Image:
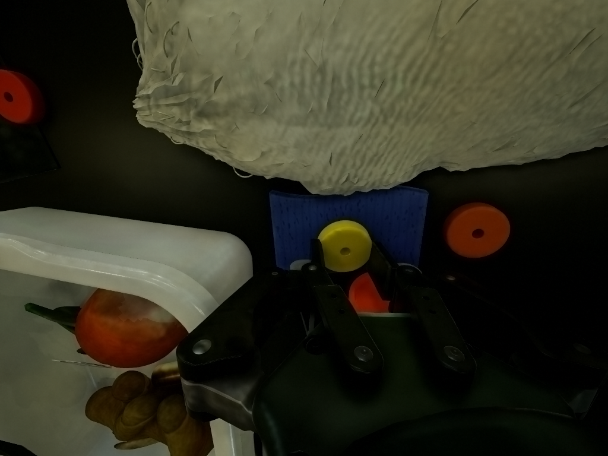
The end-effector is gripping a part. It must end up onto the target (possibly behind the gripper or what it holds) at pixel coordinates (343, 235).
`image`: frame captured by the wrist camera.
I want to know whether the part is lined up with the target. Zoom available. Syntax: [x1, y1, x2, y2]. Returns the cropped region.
[160, 80, 490, 410]
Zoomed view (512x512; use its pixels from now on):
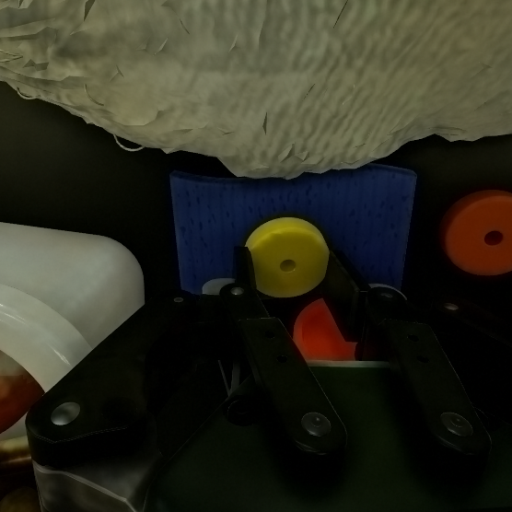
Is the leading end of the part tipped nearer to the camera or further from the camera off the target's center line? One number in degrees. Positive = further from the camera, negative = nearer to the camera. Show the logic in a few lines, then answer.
Leading end at [283, 251]
10 mm back along its center line: [287, 265]
If it were straight, that would be at [282, 262]
The difference has a component of 2.7 px further from the camera
At about 2.1 px/mm, that's 2.7 / 2.1 = 1.3 mm
Its rear end leans asin(1.3 / 10) = 7° that way, so its leading end points nearer to the camera
=> -7
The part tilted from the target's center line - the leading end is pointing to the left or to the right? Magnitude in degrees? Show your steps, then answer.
Leading end at [283, 251]
10 mm back along its center line: [287, 265]
If it were straight, that would be at [282, 262]
The difference has a component of 5.4 px to the right
At about 2.4 px/mm, that's 5.4 / 2.4 = 2.3 mm
Its rear end leans asin(2.3 / 10) = 13° that way, so its leading end points to the left
=> 13° left
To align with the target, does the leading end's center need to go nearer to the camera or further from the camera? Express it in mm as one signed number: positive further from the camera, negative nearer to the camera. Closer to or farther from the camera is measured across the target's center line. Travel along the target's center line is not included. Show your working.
Leading end at [283, 251], target at [284, 241]
Gap along the axis ≈ 7.3 mm
Pushed straight on, it lands at [284, 244]
Its miss has a component of 3.1 px further from the camera
Scale that way ≈ 1.97 px/mm
Offset = 3.1 / 1.97 = 1.6 mm
=> -1.6
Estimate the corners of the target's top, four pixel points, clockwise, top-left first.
[163, 176], [418, 164], [405, 306], [182, 300]
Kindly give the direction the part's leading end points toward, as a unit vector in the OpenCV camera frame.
[-0.02, -0.52, 0.86]
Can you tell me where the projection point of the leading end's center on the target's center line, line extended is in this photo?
[283, 248]
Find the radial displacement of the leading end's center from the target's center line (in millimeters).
1.6
